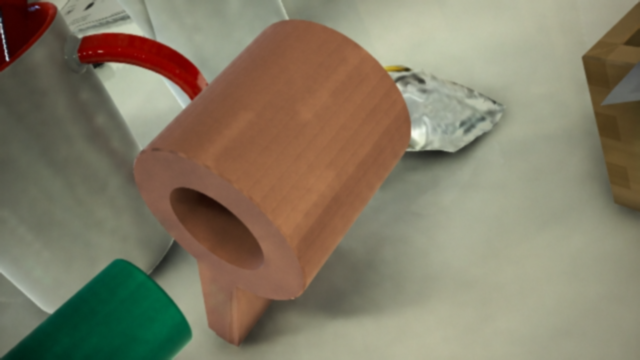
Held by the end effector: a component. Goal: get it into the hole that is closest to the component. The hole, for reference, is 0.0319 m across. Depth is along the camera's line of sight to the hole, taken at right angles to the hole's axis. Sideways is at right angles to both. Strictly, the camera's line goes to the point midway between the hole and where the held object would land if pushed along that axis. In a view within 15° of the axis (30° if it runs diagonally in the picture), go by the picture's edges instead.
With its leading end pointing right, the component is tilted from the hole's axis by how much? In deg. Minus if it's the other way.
+7
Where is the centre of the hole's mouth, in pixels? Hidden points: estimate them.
(216, 230)
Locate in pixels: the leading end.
(154, 298)
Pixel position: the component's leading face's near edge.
(163, 288)
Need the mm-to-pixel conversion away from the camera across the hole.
1.4
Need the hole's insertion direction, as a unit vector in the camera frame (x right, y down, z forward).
[0.54, -0.68, 0.50]
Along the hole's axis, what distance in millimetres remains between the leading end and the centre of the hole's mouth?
25.1 mm
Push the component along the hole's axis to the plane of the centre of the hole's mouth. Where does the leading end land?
(215, 228)
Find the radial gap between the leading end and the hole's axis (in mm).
0.5 mm
